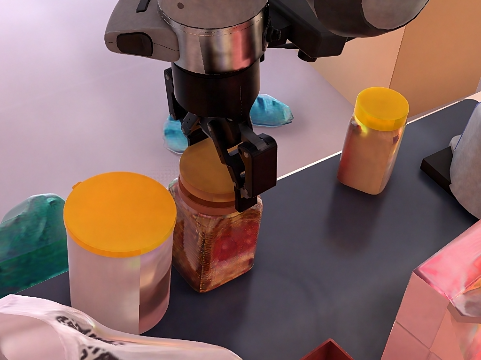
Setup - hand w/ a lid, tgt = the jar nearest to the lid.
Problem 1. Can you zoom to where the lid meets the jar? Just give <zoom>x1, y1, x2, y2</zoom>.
<zoom>150, 110, 280, 240</zoom>
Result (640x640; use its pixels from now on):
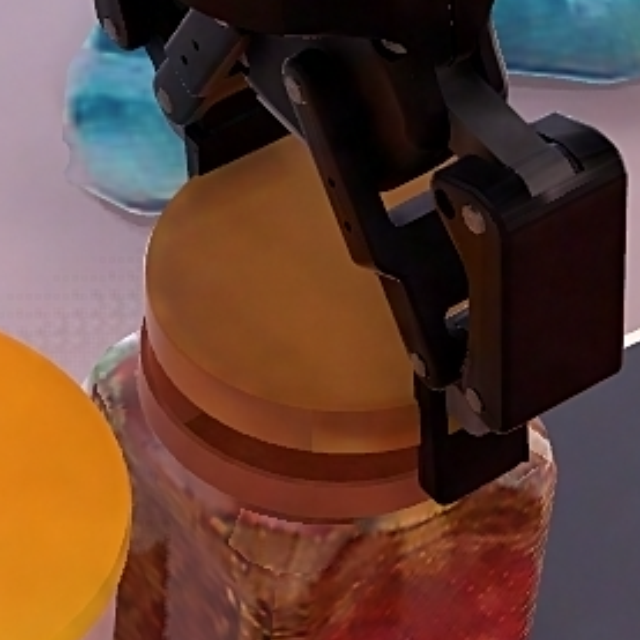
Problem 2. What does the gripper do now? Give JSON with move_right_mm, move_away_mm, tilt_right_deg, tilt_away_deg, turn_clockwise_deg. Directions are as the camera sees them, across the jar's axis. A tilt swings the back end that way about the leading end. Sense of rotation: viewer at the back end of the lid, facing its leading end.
{"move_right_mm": -3.2, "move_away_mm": 3.7, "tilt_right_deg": 5, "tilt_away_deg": 2, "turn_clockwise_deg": 0}
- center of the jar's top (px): [326, 352]
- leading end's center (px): [348, 304]
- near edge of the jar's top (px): [311, 487]
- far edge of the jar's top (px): [340, 225]
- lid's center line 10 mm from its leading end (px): [348, 267]
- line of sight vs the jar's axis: 46 degrees
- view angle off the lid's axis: 45 degrees
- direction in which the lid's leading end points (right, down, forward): [-0.01, 0.69, 0.72]
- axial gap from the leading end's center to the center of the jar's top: 17.3 mm
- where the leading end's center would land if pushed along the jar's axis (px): [341, 367]
